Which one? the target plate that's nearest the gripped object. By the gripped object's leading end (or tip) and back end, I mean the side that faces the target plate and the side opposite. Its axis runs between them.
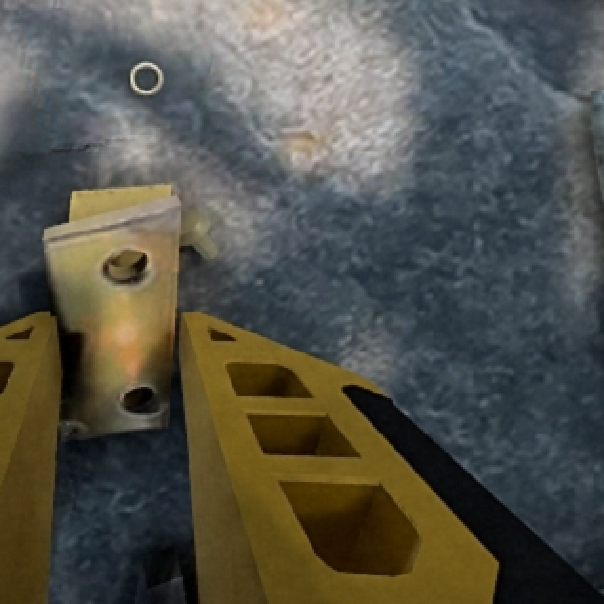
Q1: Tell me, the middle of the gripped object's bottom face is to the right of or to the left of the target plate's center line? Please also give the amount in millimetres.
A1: 0.0 mm
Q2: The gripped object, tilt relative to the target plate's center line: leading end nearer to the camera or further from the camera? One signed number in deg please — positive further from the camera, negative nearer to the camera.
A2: -24
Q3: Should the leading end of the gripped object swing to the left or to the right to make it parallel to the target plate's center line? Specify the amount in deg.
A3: 5° left
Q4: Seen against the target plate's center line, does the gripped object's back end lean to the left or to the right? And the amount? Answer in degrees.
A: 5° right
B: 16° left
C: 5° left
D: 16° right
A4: C
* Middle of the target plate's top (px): [106, 307]
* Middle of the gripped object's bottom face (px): [111, 329]
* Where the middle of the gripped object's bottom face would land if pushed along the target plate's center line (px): [106, 305]
